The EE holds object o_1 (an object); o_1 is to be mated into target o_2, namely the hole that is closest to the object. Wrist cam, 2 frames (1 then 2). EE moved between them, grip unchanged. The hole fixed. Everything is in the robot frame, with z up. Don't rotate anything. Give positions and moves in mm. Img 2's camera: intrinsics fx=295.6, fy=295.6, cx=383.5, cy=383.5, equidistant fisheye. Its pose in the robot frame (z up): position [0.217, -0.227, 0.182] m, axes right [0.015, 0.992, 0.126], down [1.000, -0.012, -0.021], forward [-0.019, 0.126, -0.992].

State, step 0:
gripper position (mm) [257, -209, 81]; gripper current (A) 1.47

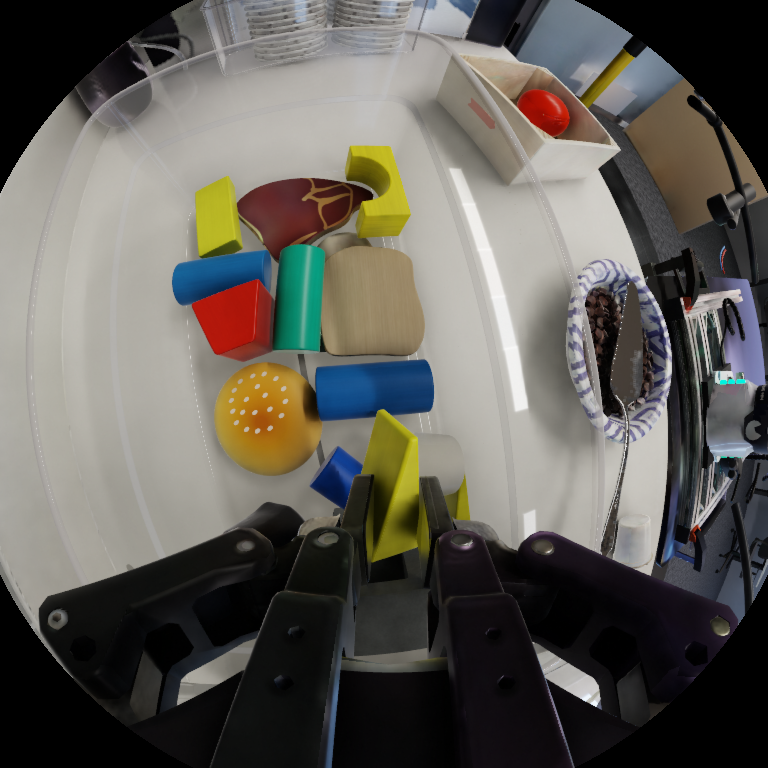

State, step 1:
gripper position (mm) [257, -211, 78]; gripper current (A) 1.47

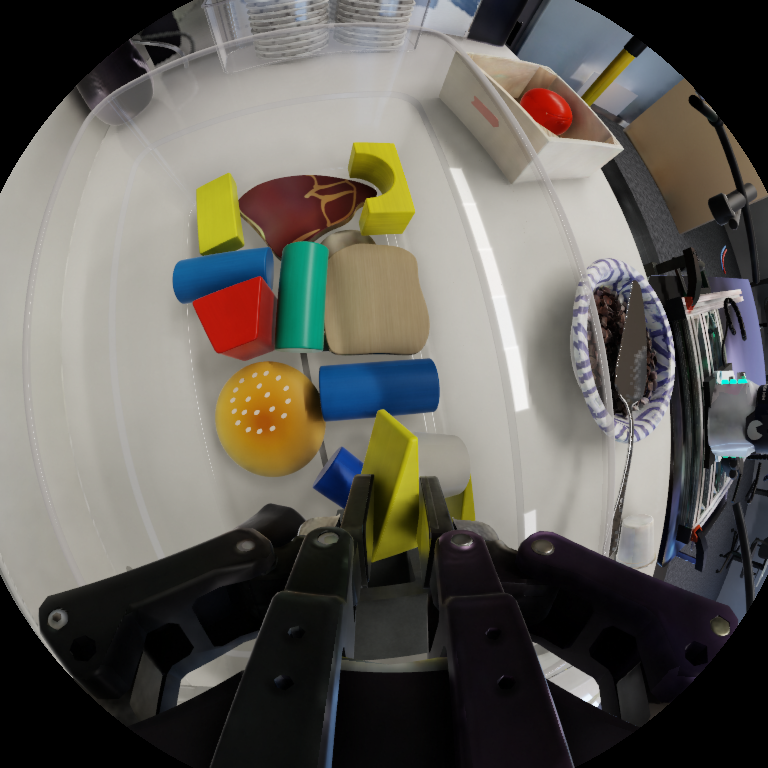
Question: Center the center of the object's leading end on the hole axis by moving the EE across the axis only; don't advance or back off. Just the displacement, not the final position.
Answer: [0, -1, 0]
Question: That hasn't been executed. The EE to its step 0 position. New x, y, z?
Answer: [257, -209, 81]
